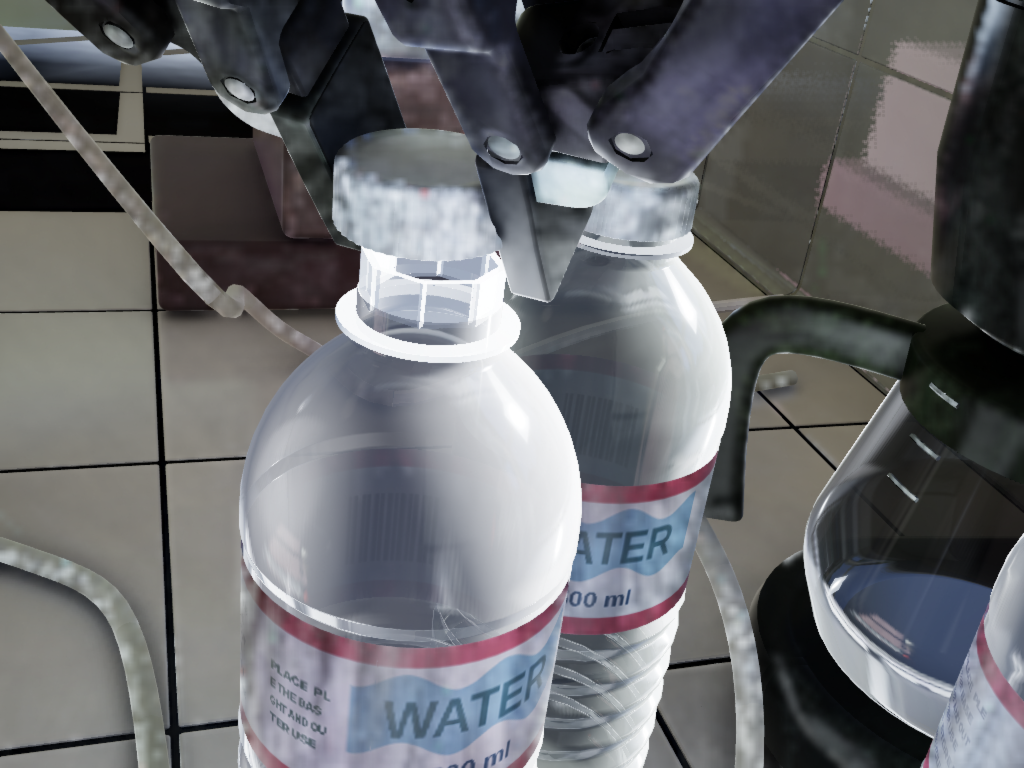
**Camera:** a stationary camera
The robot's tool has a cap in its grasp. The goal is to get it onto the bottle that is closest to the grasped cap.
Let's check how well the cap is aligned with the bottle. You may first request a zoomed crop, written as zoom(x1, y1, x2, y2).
zoom(300, 70, 630, 400)
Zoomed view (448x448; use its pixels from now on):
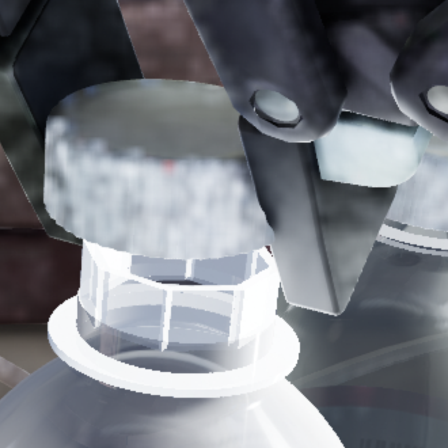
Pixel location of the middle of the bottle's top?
(182, 253)
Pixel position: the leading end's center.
(170, 208)
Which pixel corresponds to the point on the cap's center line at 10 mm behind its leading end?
(175, 128)
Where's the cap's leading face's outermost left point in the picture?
(44, 198)
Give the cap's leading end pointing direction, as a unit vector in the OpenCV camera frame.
[-0.10, 0.85, 0.51]
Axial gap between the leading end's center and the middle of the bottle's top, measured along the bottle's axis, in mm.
7 mm
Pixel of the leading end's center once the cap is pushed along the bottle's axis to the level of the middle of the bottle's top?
(165, 261)
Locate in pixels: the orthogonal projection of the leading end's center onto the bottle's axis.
(187, 200)
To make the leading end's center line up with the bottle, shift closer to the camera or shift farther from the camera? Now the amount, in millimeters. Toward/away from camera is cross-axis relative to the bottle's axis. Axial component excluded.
farther, 3 mm
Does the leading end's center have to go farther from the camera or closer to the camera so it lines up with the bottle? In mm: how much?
farther, 3 mm
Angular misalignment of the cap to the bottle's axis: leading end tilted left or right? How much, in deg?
right, 1 deg
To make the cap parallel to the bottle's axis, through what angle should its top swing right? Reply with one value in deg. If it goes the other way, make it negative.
1
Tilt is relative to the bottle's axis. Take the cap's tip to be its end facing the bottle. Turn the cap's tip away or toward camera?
toward
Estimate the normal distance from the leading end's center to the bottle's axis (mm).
4 mm
